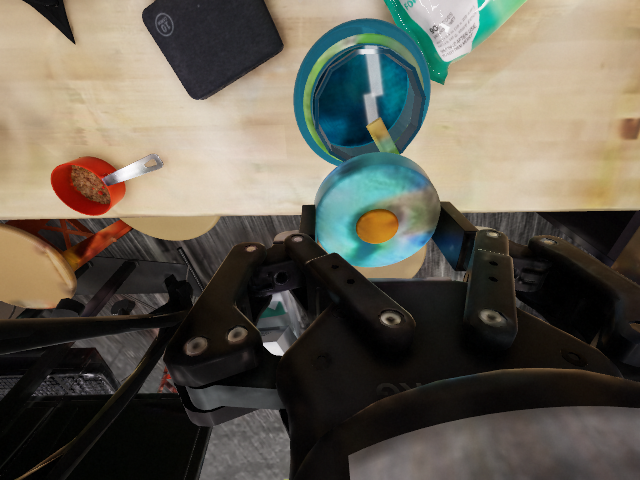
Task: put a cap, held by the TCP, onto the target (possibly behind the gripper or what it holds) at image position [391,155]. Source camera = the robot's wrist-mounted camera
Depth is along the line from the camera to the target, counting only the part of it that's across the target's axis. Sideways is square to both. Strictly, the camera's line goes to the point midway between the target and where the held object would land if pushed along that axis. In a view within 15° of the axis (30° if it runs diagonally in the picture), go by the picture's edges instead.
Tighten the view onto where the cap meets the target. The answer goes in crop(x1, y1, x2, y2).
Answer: crop(260, 30, 490, 260)
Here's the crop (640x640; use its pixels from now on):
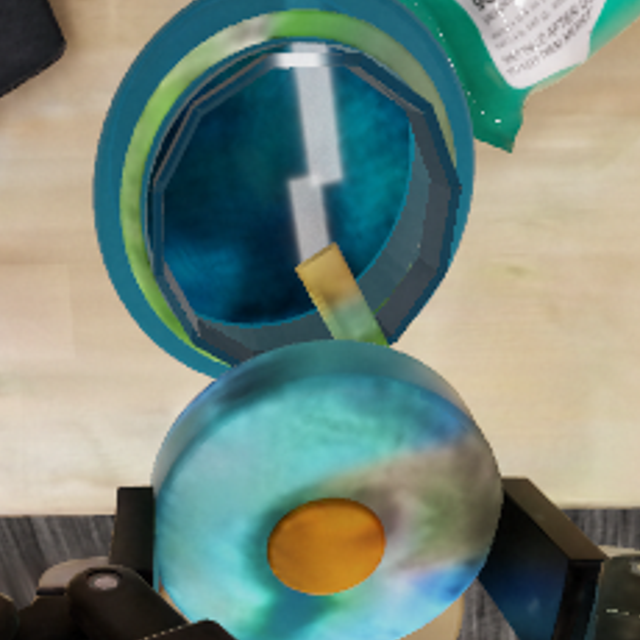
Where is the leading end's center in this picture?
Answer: [312, 495]
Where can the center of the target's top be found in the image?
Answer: [366, 350]
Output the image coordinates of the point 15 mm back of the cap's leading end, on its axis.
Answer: [324, 536]
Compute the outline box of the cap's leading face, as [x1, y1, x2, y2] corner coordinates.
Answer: [148, 336, 480, 617]
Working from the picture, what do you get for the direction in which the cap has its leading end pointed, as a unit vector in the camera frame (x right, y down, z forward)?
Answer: [-0.01, -0.63, 0.78]
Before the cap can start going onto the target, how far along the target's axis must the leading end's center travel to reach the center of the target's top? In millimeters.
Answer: 17.2 mm
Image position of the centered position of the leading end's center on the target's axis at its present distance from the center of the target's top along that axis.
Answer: [385, 377]
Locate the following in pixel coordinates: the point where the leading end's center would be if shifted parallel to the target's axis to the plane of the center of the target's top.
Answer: [301, 460]
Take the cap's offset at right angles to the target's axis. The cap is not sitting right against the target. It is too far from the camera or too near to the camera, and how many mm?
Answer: Too far from the camera, by 16.6 mm.
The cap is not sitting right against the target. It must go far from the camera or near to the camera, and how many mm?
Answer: Near to the camera, by 16.6 mm.
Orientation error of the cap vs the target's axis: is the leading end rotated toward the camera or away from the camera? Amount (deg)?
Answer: Toward, 5.2°
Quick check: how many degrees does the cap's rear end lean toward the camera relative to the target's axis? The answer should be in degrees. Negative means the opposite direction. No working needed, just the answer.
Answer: -5.2
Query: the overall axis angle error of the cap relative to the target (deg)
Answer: 5.5°
